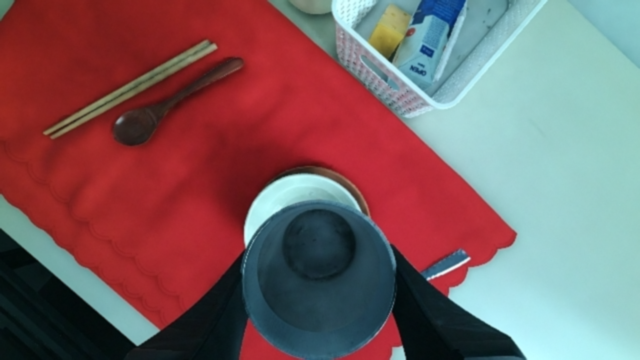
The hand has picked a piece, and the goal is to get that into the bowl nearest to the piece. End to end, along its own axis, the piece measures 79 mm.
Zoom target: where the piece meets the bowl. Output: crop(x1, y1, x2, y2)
crop(210, 100, 450, 340)
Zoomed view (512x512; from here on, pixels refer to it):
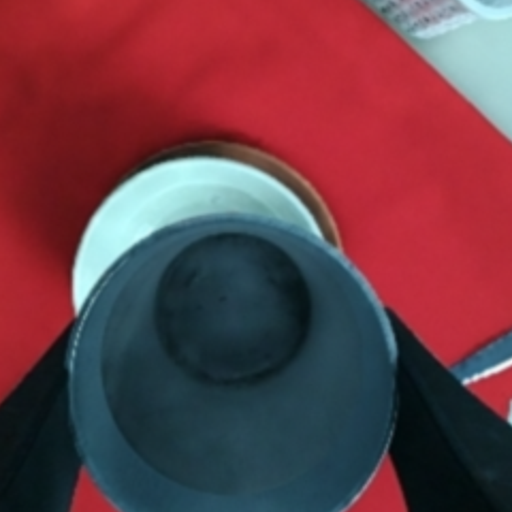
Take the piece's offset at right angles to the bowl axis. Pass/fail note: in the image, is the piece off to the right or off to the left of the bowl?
Off to the right
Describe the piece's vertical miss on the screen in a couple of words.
Too far up
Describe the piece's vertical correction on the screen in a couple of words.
Move it down
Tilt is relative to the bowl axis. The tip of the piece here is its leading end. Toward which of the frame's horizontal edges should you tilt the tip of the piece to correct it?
Toward the top edge
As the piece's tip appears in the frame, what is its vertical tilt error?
Tip tilted down
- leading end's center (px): [232, 307]
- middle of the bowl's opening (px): [202, 287]
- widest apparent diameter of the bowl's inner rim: 247 px
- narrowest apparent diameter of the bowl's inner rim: 243 px
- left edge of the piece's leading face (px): [157, 307]
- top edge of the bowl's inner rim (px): [202, 163]
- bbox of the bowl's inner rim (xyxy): [78, 165, 324, 409]
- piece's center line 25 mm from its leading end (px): [232, 323]
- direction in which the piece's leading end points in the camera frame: [0.00, 0.05, 1.00]
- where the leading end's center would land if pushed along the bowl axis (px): [232, 273]
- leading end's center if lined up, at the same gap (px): [193, 324]
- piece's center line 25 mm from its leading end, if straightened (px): [232, 329]
